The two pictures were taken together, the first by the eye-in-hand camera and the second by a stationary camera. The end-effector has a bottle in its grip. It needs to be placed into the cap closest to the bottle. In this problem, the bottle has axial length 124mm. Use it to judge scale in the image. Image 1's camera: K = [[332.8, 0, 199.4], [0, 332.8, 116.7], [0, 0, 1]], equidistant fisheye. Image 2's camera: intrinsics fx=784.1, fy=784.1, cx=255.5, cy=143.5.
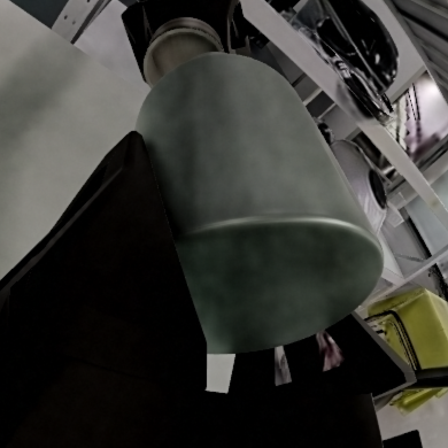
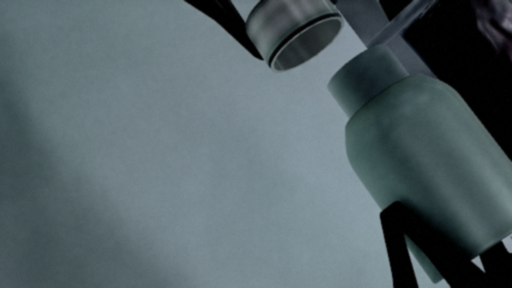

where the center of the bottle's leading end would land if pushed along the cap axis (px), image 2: (331, 30)
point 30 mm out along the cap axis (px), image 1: (183, 90)
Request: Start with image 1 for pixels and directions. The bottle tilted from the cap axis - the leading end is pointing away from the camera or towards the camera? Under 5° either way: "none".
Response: none
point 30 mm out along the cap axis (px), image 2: (335, 86)
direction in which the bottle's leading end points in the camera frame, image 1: [-0.03, -0.51, 0.86]
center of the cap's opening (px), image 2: (307, 45)
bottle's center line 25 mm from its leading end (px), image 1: (217, 111)
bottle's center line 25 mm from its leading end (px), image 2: (382, 101)
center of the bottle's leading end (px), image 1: (214, 88)
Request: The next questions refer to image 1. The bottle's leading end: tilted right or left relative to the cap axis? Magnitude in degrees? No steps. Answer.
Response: 1° left
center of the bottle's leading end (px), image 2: (357, 67)
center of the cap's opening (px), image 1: (185, 68)
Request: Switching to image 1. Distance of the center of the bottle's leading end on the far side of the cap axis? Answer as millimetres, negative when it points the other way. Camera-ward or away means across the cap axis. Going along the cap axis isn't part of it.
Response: 0.6
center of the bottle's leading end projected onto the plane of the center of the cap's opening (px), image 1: (211, 68)
